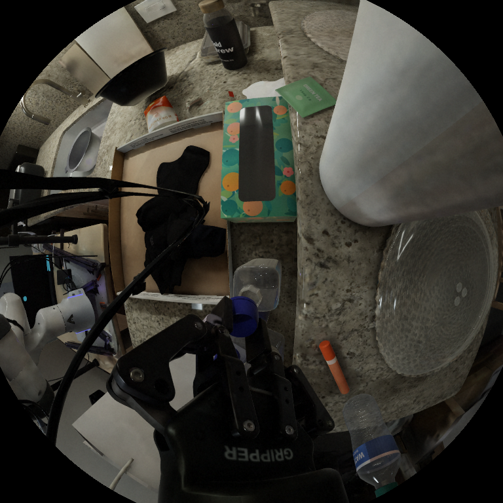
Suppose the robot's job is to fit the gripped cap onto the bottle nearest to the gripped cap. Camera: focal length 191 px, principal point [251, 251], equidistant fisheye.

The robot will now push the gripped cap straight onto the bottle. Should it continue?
No. Swing the gripped cap's rear end 15.1° to the left and 15.7° toward the top of the picture, pivoting on its leading end. Shift the gripped cap 2.1 mm toward the bottom of the picture. Then guide it straight on.

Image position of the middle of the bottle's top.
[248, 300]

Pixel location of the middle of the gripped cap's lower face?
[239, 310]

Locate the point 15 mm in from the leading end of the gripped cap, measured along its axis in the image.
[240, 321]

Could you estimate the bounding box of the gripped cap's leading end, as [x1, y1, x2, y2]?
[221, 295, 257, 323]

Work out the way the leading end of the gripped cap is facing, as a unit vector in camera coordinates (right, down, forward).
[-0.09, -0.32, 0.94]

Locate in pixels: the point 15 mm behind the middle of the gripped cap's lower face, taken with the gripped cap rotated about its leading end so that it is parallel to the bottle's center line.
[235, 316]

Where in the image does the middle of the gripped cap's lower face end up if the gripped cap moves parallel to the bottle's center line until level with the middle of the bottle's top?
[248, 298]
